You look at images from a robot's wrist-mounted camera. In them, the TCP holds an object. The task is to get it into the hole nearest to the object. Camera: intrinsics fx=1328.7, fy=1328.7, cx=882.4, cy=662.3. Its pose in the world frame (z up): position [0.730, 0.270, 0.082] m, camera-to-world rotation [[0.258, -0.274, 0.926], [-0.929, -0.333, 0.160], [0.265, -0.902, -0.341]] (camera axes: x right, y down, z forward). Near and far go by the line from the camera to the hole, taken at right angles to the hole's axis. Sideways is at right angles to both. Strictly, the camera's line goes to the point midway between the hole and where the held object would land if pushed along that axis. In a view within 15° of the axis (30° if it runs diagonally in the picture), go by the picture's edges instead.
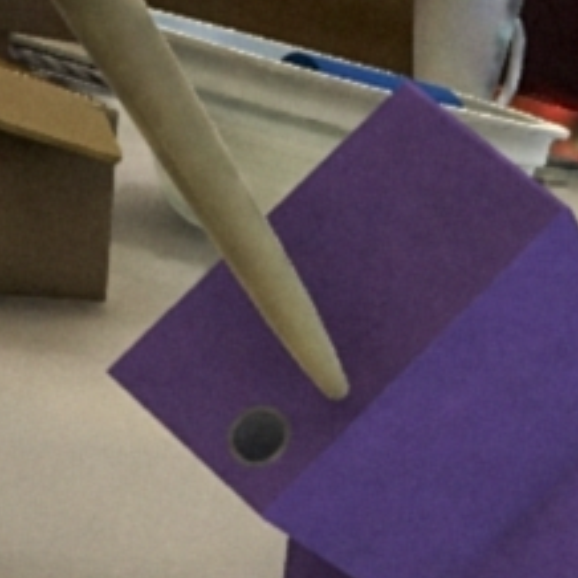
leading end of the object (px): (337, 390)
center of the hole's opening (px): (258, 436)
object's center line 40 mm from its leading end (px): (182, 137)
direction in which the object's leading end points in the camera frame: [-0.13, 0.24, 0.96]
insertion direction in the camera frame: [0.08, 0.24, 0.97]
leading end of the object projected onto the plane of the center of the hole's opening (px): (346, 399)
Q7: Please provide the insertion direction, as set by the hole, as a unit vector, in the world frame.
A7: [0.85, 0.00, -0.52]
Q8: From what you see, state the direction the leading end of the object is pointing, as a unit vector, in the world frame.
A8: [0.79, 0.19, -0.58]
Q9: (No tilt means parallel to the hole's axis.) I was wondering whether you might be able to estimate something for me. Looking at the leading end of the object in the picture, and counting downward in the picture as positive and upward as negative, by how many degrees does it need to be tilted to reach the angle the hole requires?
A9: -8°
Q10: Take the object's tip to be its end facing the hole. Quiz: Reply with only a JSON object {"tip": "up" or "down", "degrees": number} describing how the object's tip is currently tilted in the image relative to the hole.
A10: {"tip": "down", "degrees": 8}
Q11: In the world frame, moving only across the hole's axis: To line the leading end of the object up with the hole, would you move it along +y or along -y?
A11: +y
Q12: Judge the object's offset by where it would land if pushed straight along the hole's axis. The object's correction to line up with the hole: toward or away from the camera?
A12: Away
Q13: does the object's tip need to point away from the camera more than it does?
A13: no
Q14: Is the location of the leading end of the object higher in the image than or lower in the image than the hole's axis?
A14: higher
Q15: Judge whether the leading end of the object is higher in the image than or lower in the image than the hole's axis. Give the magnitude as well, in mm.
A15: higher, 8 mm
